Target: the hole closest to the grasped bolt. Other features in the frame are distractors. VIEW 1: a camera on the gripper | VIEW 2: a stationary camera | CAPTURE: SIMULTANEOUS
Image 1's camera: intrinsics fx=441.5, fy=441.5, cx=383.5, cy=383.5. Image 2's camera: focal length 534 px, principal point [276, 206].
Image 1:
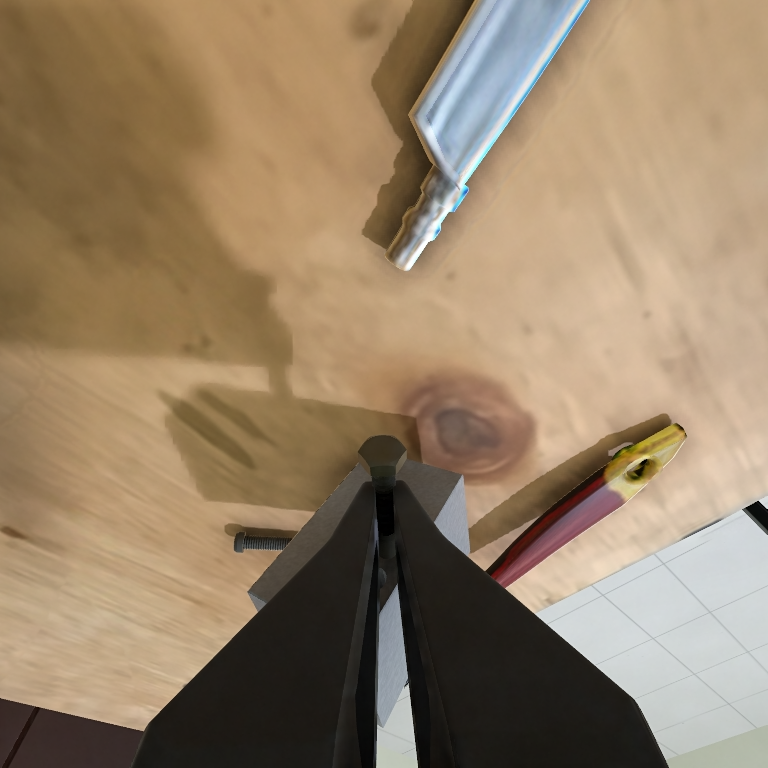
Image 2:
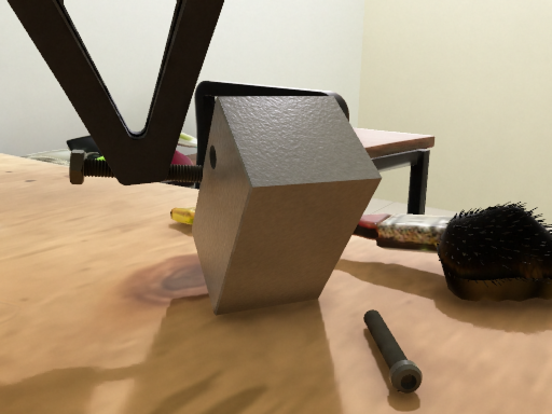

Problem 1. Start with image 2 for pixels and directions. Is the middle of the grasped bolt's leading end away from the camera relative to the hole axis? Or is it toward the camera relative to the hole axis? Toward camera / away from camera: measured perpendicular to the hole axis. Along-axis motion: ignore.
Away
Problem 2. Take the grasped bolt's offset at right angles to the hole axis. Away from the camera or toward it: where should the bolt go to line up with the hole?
Toward it
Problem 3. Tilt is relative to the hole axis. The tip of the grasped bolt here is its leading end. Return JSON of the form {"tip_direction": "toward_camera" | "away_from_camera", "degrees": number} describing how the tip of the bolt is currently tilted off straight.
{"tip_direction": "toward_camera", "degrees": 6}
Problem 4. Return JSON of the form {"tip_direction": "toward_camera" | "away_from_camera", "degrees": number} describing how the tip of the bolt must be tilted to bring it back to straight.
{"tip_direction": "away_from_camera", "degrees": 6}
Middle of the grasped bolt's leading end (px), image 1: [387, 550]
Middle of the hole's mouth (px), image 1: [372, 579]
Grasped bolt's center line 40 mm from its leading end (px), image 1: [382, 452]
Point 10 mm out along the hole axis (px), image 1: [365, 556]
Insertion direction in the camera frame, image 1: [0.16, 0.84, 0.52]
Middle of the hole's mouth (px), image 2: [212, 157]
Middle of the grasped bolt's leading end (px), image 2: [201, 174]
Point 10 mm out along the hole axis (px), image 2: [182, 158]
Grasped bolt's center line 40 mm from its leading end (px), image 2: [74, 166]
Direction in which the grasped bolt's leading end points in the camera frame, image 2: [0.96, 0.04, 0.28]
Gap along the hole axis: 2.6 mm
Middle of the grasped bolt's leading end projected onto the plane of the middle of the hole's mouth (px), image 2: [209, 173]
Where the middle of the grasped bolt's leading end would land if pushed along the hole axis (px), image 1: [388, 556]
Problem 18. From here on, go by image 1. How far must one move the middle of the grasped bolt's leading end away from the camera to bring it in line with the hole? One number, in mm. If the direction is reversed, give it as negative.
-5.5
